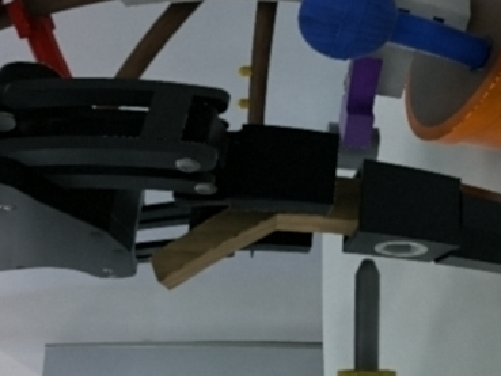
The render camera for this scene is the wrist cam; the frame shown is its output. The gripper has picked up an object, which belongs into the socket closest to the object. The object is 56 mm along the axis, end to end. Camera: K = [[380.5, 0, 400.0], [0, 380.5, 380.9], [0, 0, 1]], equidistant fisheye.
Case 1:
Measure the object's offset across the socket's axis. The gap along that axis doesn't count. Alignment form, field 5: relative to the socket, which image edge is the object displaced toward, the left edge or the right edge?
Left edge
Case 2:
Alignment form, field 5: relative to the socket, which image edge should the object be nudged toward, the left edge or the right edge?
Right edge
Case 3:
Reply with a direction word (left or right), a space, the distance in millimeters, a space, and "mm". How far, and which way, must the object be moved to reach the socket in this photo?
right 8.5 mm
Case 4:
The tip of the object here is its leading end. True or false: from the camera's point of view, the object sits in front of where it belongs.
True
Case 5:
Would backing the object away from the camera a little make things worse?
No
